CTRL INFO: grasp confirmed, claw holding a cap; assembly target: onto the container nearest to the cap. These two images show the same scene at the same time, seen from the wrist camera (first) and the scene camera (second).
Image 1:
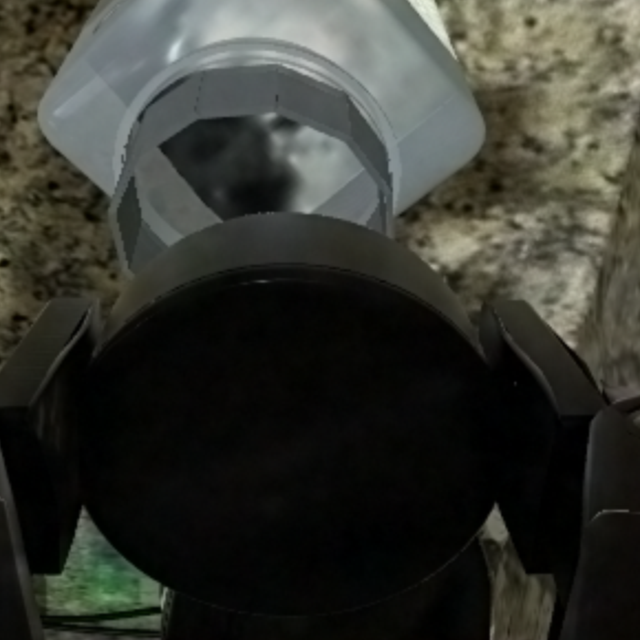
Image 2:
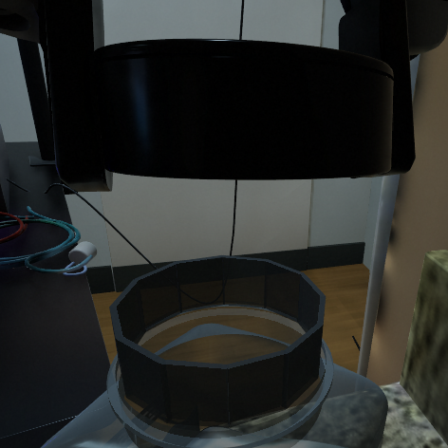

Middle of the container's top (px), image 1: [252, 235]
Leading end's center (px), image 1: [289, 392]
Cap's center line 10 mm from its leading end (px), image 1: [290, 434]
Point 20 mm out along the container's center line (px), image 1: [247, 312]
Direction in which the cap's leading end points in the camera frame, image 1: [0.01, -0.35, 0.94]
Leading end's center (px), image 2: [255, 167]
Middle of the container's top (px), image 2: [224, 301]
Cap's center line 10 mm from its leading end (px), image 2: [253, 116]
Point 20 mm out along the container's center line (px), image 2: [222, 223]
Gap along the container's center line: 33 mm
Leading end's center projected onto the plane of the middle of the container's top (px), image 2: [255, 304]
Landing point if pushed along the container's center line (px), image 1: [290, 251]
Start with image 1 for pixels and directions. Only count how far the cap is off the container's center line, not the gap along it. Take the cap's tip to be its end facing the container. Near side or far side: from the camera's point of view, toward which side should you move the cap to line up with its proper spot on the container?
Near side
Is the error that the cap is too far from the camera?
Yes
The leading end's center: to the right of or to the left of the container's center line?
Right
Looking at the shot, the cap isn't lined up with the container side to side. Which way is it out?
Right
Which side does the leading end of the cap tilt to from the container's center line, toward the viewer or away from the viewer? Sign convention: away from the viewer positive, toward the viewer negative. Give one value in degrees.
12
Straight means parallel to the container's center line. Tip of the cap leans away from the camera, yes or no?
Yes
